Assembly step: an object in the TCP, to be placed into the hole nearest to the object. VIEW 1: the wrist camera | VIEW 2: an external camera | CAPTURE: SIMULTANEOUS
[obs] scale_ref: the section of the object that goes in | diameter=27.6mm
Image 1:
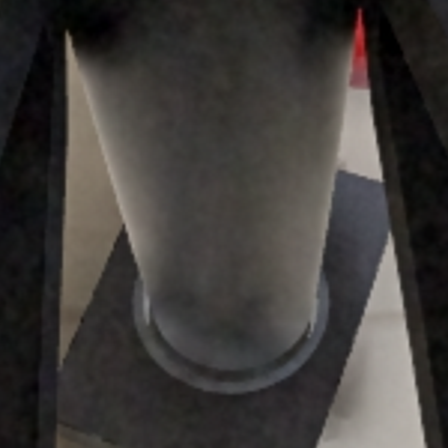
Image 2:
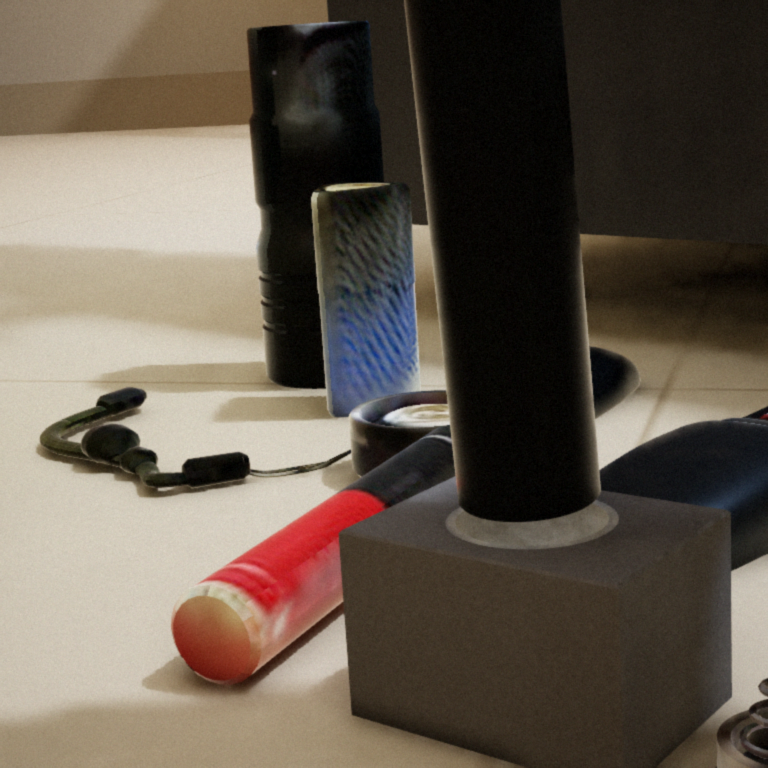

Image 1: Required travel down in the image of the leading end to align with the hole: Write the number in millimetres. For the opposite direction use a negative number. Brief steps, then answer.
Leading end at [232, 294], hole at [231, 301]
Gap along the axis ≈ 4.4 mm
Pushed straight in, it lands at [232, 299]
Its miss has a component of 1.6 px up in the image
Scale that way ≈ 5.4 px/mm
Offset = 1.6 / 5.4 = 0.3 mm
Answer: 0.3

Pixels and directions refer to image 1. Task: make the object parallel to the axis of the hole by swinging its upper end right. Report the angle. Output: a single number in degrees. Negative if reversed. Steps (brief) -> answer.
Leading end at [232, 294]
50 mm back along its center line: [226, 201]
If it were straight, that would be at [240, 217]
The difference has a component of 13.8 px left
At about 7.55 px/mm, that's 13.8 / 7.55 = 1.8 mm
Its upper end leans asin(1.8 / 50) = 2° that way, so its leading end points right
Answer: 2

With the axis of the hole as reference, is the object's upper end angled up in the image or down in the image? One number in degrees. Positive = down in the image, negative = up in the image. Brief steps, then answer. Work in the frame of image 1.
Leading end at [232, 294]
50 mm back along its center line: [226, 201]
If it were straight, that would be at [240, 217]
The difference has a component of 15.6 px up in the image
At about 6.92 px/mm, that's 15.6 / 6.92 = 2.3 mm
Its upper end leans asin(2.3 / 50) = 3° that way, so its leading end points down in the image
Answer: -3
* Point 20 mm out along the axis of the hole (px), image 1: [233, 276]
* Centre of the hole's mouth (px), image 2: [531, 519]
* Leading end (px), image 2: [529, 497]
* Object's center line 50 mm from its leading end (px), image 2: [505, 243]
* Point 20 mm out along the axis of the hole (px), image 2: [527, 419]
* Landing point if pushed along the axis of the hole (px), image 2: [530, 518]
